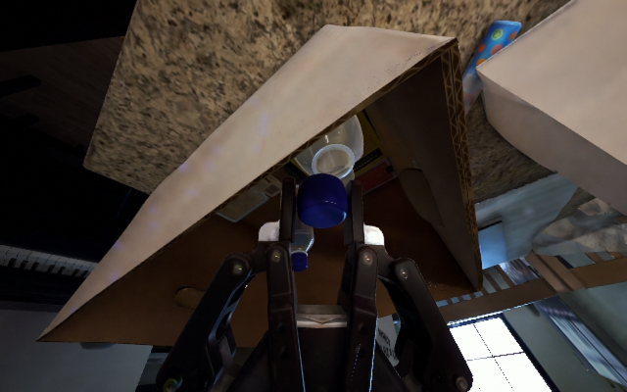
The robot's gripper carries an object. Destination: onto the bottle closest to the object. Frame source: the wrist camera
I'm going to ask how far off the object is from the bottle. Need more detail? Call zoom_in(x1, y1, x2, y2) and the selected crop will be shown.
zoom_in(260, 150, 380, 270)
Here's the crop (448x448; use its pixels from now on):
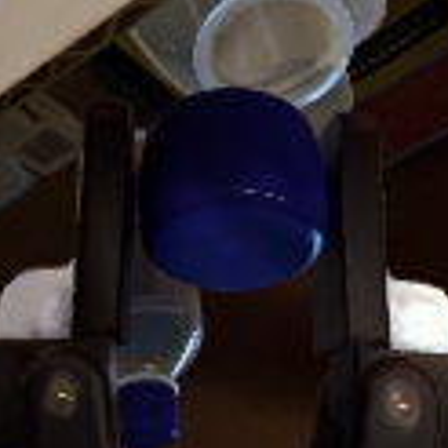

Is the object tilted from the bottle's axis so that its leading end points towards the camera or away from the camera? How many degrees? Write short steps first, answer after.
If it were straight, the object would be seen about 44° from end-on
It's seen about 50° from end-on
Its rear end leans 50 - 44 = 6° away from the camera, so its leading end points towards the camera
=> Towards, 6°

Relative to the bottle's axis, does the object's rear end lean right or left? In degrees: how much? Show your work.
Leading end at (229, 145)
20 mm back along its center line: (232, 240)
If it were straight, that would be at (248, 231)
The difference has a component of 18.2 px left
At about 6.31 px/mm, that's 18.2 / 6.31 = 2.9 mm
Its rear end leans asin(2.9 / 20) = 8° that way, so its leading end points right
=> Left, 8°
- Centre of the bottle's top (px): (292, 110)
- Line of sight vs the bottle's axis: 42°
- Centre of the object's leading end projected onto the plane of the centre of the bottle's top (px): (223, 118)
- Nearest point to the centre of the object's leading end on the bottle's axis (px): (301, 137)
